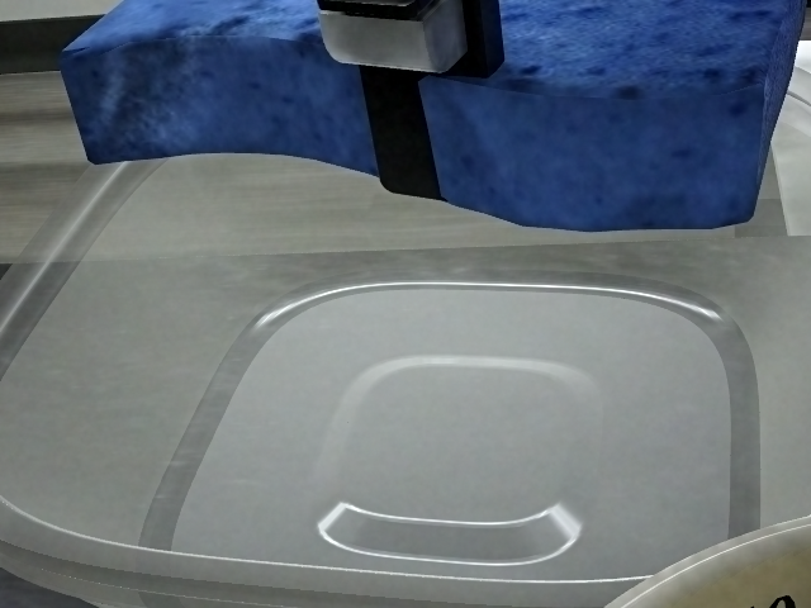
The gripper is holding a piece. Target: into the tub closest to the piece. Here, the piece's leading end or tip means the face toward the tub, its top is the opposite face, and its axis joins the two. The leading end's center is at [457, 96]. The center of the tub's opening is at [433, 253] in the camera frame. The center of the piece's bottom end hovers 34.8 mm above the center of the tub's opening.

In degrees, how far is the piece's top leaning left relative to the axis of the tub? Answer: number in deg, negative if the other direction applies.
+0.5

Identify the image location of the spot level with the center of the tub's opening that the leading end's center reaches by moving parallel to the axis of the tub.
[473, 251]

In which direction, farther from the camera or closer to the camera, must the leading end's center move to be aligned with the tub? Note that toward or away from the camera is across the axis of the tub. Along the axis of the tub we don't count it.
farther

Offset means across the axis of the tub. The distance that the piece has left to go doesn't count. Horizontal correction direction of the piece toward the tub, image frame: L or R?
L

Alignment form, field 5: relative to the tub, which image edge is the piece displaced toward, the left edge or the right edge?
Right edge

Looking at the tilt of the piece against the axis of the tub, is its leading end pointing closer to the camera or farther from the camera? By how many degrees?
closer, 0.6 degrees

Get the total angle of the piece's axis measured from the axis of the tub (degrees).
0.7 degrees
